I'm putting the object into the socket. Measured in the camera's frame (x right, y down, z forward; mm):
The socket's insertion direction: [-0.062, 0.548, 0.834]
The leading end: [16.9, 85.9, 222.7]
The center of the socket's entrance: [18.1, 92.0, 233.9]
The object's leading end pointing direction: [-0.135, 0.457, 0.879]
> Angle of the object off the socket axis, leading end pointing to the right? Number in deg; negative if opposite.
-4

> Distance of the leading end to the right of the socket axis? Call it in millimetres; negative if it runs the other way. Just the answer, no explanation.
-2

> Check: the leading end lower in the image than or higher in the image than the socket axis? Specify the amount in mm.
1 mm lower

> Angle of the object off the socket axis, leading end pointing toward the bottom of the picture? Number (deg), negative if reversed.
-6
